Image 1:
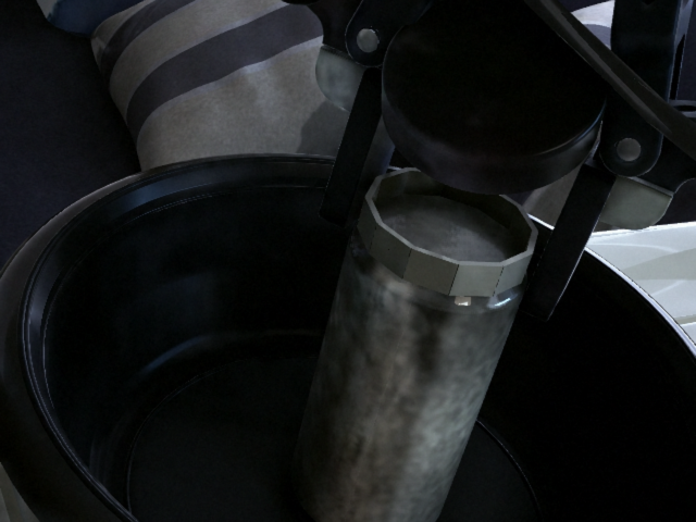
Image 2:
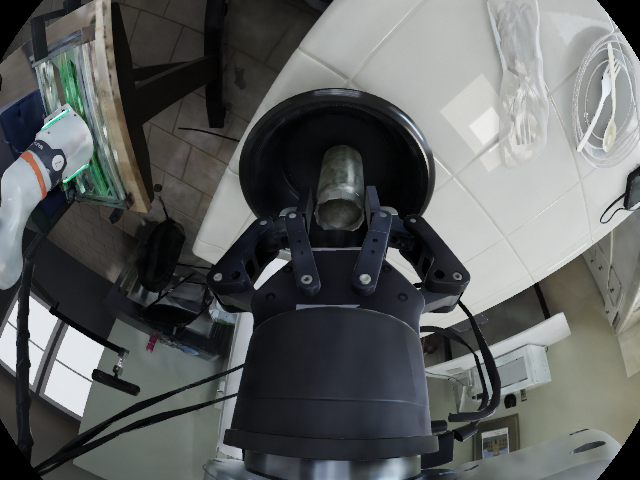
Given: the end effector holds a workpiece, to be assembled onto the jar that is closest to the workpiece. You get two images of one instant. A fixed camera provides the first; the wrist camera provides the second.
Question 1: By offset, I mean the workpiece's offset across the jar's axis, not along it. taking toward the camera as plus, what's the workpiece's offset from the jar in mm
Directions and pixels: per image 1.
-1.5 mm
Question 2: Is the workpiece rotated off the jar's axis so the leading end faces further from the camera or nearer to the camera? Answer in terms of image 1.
further
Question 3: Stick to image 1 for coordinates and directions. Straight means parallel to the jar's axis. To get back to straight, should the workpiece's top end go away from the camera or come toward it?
Away
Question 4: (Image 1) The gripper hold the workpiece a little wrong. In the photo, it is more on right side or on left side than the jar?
Right side
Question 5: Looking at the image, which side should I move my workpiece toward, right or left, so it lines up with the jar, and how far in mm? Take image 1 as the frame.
Left, 0.6 mm
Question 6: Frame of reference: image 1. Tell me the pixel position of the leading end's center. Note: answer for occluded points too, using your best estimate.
(490, 107)
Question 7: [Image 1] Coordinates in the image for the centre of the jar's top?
(452, 214)
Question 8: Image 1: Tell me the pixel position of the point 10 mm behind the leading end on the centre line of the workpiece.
(495, 73)
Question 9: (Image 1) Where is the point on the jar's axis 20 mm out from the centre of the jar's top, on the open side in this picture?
(478, 133)
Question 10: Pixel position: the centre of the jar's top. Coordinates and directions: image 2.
(339, 216)
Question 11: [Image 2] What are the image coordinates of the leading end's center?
(338, 239)
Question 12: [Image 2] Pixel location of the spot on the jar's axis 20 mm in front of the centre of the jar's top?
(338, 235)
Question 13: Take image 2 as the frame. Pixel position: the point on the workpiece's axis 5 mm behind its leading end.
(338, 246)
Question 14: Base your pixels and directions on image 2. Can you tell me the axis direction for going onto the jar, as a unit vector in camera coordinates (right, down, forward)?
[0.09, -0.73, 0.68]
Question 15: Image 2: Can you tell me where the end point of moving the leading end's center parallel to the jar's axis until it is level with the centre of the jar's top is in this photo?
(339, 215)
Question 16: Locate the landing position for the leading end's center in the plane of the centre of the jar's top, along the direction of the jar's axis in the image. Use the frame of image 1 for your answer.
(456, 211)
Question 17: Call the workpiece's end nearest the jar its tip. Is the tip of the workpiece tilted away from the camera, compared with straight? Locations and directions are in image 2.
No
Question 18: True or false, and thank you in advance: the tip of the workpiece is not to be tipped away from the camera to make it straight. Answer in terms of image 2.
False
